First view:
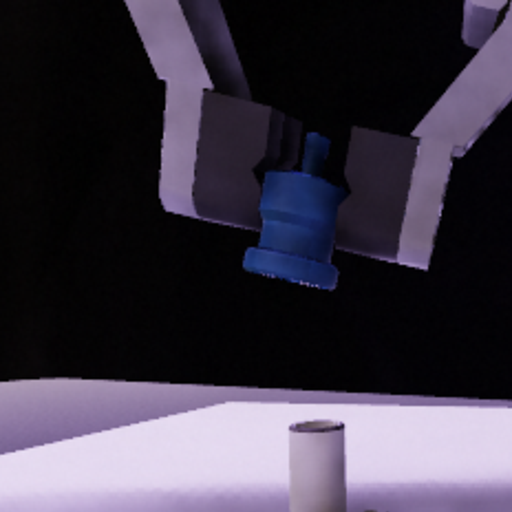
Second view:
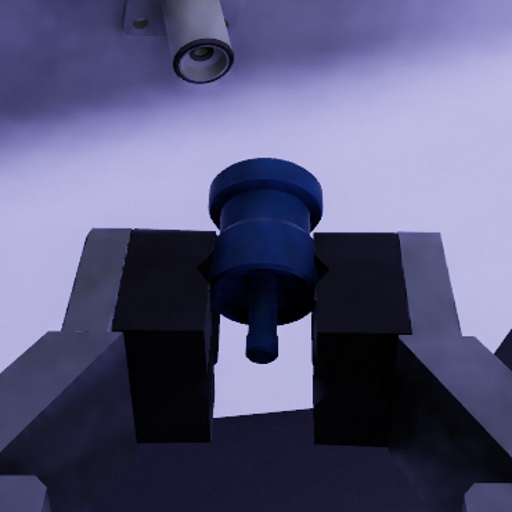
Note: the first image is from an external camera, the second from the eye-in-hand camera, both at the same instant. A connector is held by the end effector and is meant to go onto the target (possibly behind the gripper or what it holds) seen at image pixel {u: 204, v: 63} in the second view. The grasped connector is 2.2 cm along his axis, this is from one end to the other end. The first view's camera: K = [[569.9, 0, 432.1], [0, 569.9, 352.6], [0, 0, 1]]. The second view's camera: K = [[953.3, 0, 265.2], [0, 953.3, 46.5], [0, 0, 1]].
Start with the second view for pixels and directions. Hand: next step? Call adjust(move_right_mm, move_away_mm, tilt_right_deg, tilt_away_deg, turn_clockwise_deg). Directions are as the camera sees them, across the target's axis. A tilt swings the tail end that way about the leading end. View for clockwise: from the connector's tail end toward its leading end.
adjust(-3.8, -2.3, 13, 2, 0)

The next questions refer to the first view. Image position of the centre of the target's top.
(317, 423)

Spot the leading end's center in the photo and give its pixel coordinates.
(289, 280)

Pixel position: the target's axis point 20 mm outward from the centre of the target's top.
(314, 289)

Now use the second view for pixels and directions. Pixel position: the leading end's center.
(266, 191)

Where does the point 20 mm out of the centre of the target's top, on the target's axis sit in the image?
(230, 178)

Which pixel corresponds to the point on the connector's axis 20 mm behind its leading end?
(262, 341)

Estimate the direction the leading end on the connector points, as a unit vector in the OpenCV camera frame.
[0.02, -0.69, 0.72]

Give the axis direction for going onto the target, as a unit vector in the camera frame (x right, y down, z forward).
[-0.20, -0.68, 0.70]

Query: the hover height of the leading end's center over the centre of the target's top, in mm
22 mm

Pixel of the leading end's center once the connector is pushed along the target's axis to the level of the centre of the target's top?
(234, 68)

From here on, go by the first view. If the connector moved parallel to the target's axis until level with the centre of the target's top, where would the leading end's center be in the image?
(292, 422)
